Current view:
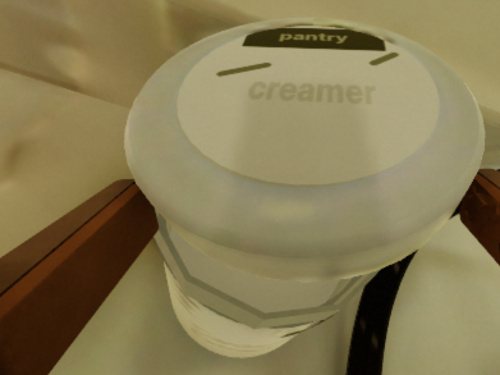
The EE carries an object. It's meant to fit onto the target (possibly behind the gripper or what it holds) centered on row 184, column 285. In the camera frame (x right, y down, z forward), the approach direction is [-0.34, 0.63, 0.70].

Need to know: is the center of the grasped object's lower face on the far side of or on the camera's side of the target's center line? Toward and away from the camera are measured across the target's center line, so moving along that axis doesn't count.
far side

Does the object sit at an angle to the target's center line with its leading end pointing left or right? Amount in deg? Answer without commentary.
right, 19 degrees

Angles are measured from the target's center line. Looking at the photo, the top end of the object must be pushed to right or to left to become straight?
right

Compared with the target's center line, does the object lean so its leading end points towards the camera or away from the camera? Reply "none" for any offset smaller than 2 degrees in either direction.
away

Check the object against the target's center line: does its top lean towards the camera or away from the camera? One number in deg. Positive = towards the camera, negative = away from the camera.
7
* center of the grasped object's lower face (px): [307, 131]
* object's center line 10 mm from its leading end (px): [307, 105]
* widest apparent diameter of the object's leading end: 311 px
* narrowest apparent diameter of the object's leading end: 228 px
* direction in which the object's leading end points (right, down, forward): [0.01, 0.67, 0.75]
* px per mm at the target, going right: 2.9
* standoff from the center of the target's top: 20.7 mm
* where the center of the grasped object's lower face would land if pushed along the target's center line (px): [287, 171]
